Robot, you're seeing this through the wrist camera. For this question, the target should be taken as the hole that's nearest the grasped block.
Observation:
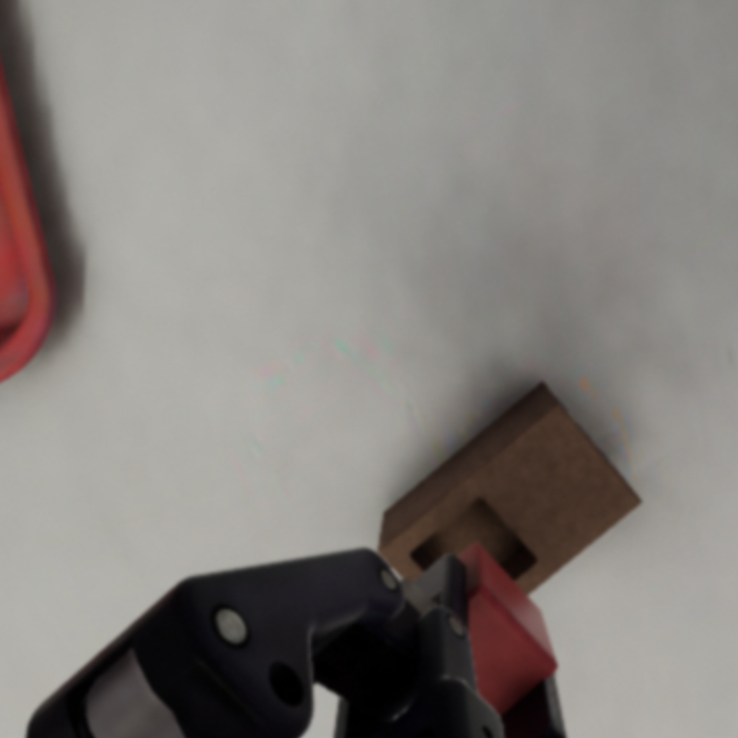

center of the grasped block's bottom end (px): (471, 609)
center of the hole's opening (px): (474, 557)
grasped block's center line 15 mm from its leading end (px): (474, 636)
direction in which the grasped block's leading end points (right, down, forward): [-0.06, -0.06, 1.00]
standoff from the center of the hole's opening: 24.1 mm
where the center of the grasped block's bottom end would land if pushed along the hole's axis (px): (467, 566)
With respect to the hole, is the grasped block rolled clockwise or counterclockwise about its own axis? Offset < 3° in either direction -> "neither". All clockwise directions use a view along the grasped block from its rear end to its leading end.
neither
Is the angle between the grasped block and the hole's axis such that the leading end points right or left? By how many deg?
1° right
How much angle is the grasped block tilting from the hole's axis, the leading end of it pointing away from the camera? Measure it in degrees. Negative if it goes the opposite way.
5
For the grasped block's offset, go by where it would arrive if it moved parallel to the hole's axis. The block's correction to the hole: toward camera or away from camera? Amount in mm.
Toward camera, 2.7 mm.
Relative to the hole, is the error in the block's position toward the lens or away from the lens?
Away from the lens
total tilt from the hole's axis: 5°
